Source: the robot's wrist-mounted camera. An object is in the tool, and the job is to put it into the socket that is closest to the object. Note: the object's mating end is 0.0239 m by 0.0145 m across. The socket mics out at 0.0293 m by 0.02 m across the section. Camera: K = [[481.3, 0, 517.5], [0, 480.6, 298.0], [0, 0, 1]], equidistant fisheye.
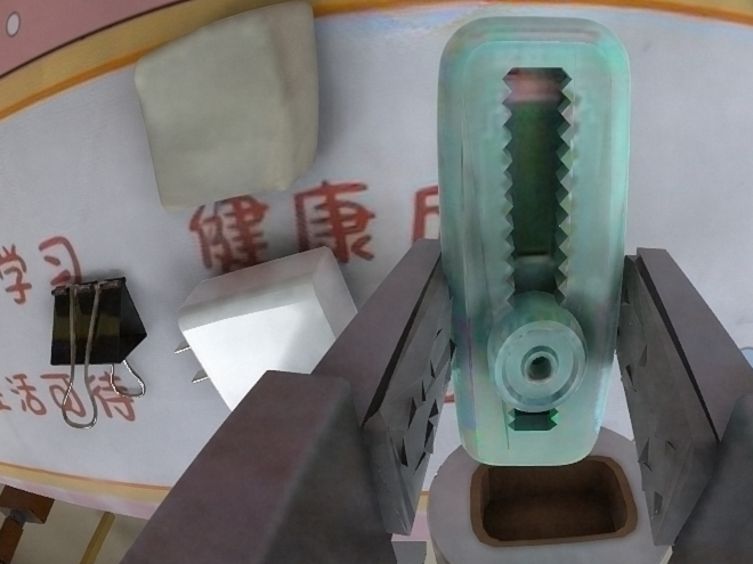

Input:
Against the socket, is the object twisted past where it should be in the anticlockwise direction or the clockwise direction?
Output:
clockwise
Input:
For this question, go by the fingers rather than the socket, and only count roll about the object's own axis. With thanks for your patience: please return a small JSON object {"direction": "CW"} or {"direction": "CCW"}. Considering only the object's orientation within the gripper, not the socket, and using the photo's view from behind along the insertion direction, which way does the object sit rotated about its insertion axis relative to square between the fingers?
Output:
{"direction": "CCW"}
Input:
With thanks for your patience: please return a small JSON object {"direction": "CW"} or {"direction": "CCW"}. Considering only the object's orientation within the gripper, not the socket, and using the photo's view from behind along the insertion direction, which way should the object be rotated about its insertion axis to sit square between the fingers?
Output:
{"direction": "CW"}
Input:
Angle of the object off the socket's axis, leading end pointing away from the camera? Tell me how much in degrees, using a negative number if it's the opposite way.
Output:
1
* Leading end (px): (529, 448)
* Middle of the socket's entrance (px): (552, 498)
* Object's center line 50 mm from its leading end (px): (533, 169)
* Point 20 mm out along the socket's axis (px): (558, 428)
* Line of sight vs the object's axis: 43°
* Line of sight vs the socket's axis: 38°
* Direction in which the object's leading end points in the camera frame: [0.00, 0.88, 0.48]
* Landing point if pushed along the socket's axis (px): (527, 498)
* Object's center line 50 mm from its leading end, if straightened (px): (535, 168)
